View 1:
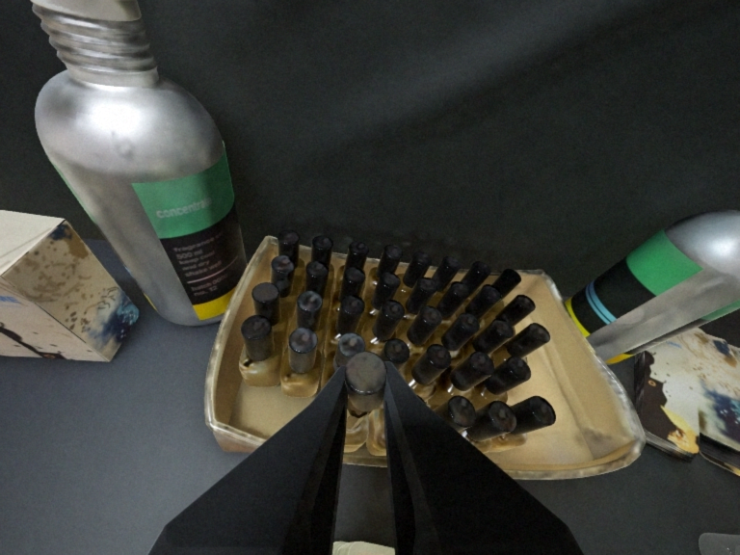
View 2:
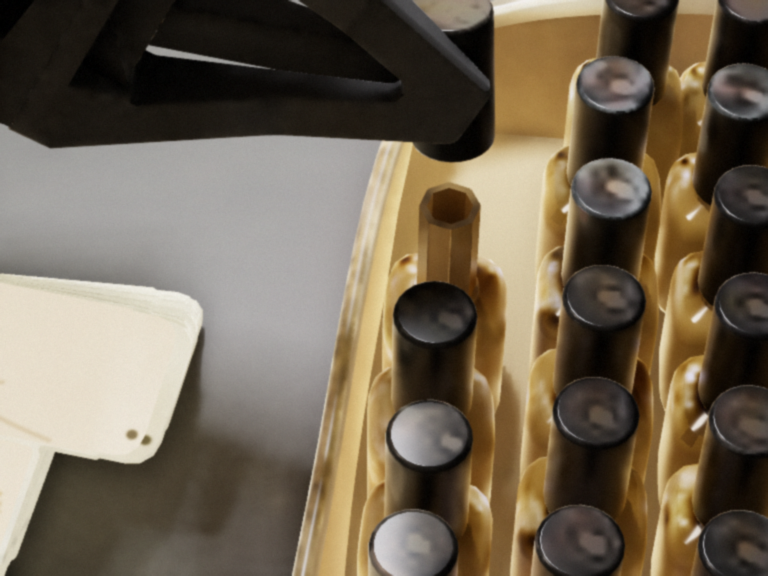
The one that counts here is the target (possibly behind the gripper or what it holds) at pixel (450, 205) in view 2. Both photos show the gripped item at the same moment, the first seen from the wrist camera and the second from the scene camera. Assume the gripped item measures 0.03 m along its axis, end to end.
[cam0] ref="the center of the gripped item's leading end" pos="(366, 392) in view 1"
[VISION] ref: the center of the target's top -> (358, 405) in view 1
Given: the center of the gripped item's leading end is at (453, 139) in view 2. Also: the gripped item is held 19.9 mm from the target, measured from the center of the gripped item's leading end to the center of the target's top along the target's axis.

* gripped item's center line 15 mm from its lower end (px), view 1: (366, 383)
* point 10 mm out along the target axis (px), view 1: (361, 399)
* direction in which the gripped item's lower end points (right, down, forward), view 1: [0.00, 0.60, 0.80]
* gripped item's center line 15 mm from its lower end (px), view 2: (451, 73)
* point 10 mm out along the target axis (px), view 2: (451, 172)
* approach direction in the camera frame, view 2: [-0.01, 0.60, 0.80]
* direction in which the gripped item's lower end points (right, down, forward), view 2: [0.04, 0.76, 0.65]
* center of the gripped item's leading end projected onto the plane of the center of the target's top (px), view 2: (450, 206)
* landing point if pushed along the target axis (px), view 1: (358, 405)
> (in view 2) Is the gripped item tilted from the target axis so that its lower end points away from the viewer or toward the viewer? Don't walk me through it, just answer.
toward
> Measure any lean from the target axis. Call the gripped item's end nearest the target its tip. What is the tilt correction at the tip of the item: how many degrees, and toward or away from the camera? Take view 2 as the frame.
13° away from the camera
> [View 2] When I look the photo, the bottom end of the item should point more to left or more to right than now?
left
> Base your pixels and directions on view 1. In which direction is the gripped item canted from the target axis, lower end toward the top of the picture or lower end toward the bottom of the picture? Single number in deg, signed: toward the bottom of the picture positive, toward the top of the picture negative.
-4
